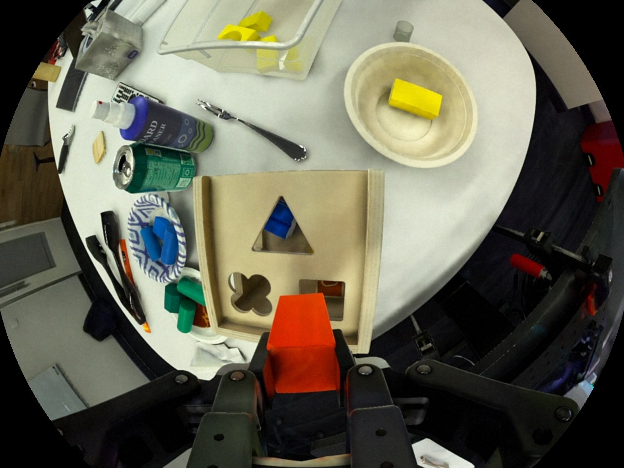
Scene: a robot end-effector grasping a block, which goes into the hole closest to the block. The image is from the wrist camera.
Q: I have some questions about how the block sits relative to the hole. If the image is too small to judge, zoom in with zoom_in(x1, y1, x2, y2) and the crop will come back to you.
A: zoom_in(230, 230, 380, 380)
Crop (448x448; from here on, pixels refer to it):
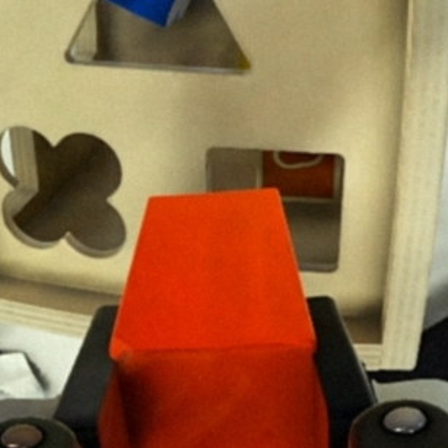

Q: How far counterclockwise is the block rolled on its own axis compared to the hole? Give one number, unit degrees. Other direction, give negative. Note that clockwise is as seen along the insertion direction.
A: 5

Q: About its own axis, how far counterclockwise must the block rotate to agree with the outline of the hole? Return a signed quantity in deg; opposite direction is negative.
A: -5

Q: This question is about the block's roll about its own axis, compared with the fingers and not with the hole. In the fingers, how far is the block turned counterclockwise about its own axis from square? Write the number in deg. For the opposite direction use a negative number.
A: 1

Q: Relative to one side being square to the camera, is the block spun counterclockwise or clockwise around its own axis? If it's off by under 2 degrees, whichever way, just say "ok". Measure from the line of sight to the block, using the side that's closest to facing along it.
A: counterclockwise

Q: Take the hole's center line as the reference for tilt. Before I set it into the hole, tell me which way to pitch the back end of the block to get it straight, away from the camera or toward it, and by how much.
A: Away from the camera by 8°

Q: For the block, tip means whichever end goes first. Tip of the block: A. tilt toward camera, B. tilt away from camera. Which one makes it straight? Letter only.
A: A

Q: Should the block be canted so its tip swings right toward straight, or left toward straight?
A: Right
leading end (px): [218, 249]
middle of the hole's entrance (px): [273, 212]
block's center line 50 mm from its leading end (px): [221, 384]
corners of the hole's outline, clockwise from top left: [206, 146], [345, 154], [337, 273], [208, 263]
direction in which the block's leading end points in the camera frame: [-0.05, -0.10, 0.99]
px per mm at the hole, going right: 3.9
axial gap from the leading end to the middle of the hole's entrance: 24 mm
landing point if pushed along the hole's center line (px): [236, 202]
